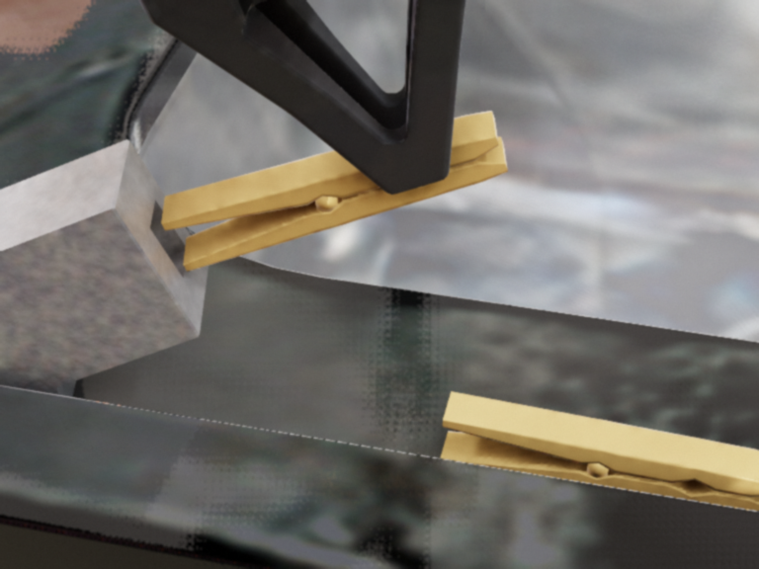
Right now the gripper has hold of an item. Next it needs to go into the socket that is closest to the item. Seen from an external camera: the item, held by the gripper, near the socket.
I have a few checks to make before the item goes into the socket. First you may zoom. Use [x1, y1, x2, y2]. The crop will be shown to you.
[100, 20, 440, 360]
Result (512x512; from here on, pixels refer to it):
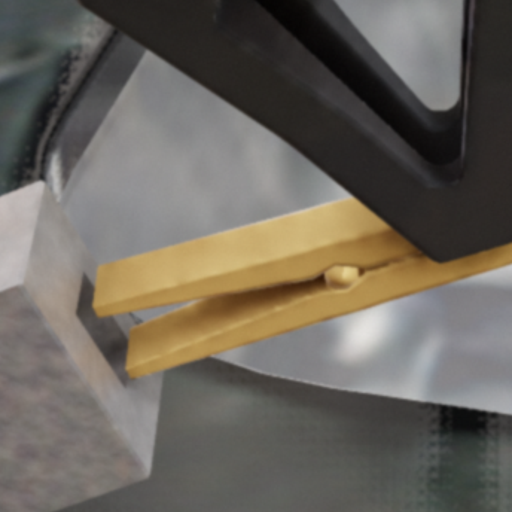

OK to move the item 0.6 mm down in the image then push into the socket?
Not yet. Swing the item's rear end 4° up in the image and 4° towards the camera, pivoting on its leading end. Then make that move, and guide it straight in.

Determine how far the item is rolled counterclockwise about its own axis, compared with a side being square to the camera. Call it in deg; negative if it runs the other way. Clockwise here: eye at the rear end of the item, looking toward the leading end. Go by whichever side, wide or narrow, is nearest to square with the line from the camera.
+34
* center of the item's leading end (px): (114, 322)
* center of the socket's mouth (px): (104, 330)
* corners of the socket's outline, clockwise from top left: (83, 271), (132, 346), (125, 390), (75, 314)
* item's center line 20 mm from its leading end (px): (235, 287)
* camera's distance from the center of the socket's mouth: 37.3 cm
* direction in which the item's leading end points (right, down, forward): [-0.95, 0.26, 0.18]
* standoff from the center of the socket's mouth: 1.8 mm
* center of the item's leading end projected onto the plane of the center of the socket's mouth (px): (104, 326)
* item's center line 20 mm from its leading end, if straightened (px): (230, 279)
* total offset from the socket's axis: 0.7 mm
